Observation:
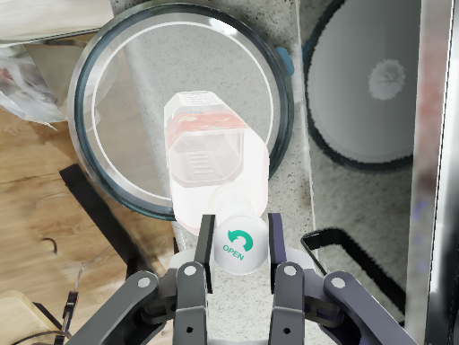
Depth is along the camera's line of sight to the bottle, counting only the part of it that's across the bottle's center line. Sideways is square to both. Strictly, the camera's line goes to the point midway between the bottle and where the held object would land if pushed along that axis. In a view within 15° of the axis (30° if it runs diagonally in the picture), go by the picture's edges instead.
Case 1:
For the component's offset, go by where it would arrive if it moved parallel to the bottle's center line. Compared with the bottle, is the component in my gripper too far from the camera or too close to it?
It's too far from the camera.
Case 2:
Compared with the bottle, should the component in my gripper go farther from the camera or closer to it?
It should go closer to the camera.
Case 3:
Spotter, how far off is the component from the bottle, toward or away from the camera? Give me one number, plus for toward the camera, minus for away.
-2.9 mm
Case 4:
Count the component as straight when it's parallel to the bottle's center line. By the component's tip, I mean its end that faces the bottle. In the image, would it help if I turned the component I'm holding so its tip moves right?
No
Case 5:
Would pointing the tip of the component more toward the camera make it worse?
No
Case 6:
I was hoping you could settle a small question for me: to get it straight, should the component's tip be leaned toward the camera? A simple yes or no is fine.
Yes
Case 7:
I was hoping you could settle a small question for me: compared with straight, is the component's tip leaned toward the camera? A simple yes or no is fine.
No
